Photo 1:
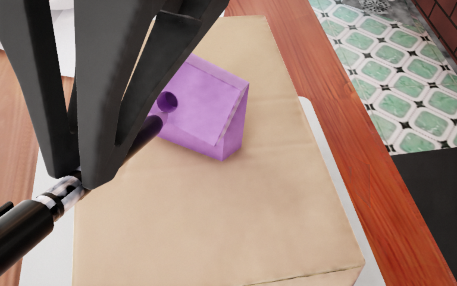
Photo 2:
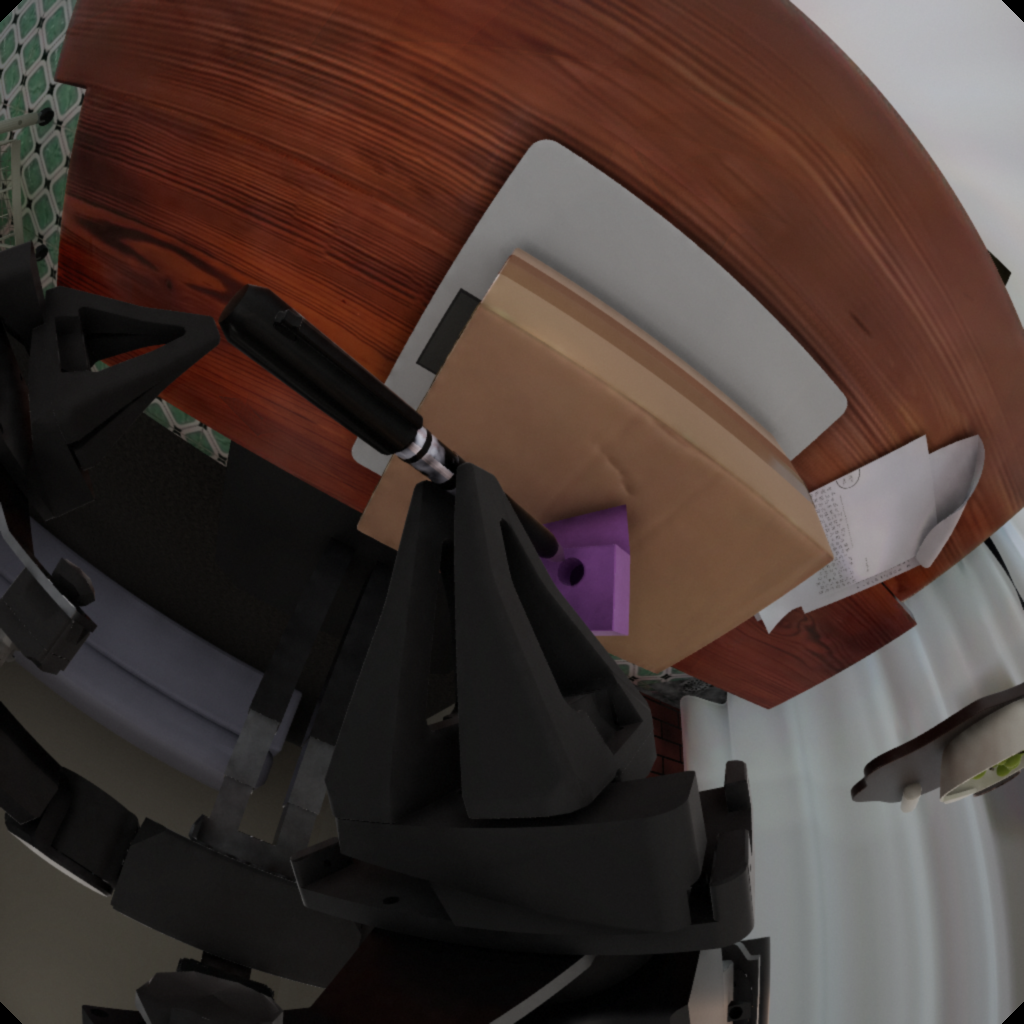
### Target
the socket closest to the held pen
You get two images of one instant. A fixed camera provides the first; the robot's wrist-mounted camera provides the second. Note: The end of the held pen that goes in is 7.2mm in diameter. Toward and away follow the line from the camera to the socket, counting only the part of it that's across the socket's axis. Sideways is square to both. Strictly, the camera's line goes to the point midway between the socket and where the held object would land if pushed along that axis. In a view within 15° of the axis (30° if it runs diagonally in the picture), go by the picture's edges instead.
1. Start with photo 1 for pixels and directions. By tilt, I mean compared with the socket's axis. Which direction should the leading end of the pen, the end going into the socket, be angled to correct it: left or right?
left
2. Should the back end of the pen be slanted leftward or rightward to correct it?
It should be slanted rightward.
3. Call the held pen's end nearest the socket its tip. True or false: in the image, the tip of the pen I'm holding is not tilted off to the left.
True
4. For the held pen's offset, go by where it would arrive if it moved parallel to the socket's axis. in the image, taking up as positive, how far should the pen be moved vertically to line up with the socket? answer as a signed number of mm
+4.9 mm
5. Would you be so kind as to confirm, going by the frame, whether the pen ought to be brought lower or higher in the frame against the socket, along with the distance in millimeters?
Higher, 4.9 mm
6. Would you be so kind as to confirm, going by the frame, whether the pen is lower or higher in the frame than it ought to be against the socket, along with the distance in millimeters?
Lower, 4.9 mm
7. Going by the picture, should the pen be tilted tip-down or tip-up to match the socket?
tip-down
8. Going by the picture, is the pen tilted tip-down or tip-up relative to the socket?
tip-up
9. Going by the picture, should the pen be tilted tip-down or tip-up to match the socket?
tip-down
